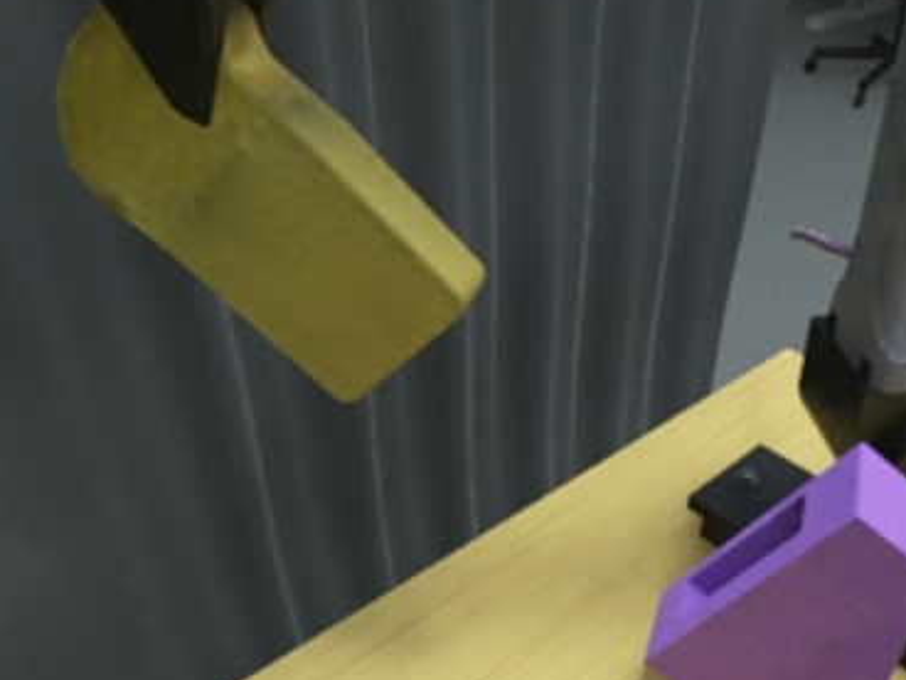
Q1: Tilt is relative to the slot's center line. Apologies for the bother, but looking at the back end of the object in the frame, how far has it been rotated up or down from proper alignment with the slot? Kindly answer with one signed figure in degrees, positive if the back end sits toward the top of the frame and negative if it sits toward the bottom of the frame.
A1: +8°
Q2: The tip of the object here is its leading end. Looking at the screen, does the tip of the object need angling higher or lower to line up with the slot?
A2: Higher
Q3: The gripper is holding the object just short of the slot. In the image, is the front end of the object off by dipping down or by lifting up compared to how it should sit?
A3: down
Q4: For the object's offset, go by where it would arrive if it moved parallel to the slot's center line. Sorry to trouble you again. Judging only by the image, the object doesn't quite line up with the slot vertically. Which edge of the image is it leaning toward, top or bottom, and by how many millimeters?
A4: Bottom, 6.7 mm
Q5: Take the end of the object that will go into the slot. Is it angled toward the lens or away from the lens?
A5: Away from the lens
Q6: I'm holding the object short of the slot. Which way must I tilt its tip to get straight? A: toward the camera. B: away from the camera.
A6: A
